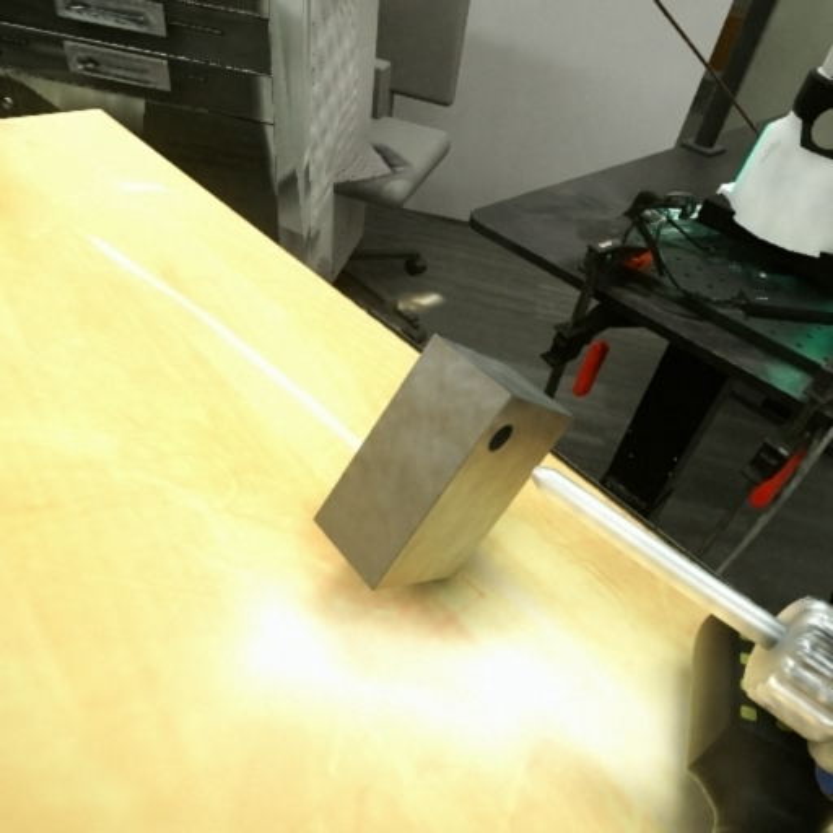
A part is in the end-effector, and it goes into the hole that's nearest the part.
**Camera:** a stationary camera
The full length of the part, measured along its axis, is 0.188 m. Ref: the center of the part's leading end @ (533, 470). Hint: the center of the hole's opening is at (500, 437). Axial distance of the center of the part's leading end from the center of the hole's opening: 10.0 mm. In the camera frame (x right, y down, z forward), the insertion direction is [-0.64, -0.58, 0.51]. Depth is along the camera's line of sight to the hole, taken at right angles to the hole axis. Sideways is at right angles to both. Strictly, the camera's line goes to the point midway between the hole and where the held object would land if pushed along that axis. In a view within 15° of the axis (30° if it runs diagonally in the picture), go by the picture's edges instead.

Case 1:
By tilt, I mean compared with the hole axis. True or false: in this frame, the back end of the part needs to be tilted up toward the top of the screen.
False

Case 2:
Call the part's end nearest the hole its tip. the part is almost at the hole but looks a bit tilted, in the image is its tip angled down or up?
its tip is angled down.

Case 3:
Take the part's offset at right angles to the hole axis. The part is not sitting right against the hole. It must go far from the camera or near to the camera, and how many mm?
Near to the camera, by 3.1 mm.

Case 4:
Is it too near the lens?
No

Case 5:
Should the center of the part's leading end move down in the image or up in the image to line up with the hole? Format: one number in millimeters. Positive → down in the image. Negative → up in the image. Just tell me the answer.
-0.8

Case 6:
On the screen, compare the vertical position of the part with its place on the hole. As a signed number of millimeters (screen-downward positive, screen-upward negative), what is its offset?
+0.8 mm

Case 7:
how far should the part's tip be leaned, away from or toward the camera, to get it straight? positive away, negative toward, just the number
+10°

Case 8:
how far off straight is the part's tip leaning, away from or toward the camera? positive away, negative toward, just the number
-10°

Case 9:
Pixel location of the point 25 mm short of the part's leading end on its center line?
(630, 538)

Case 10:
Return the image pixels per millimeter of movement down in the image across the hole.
4.3

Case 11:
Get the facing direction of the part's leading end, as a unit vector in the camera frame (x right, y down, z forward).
[-0.75, -0.55, 0.36]

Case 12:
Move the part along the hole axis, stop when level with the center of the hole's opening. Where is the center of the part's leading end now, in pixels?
(502, 443)
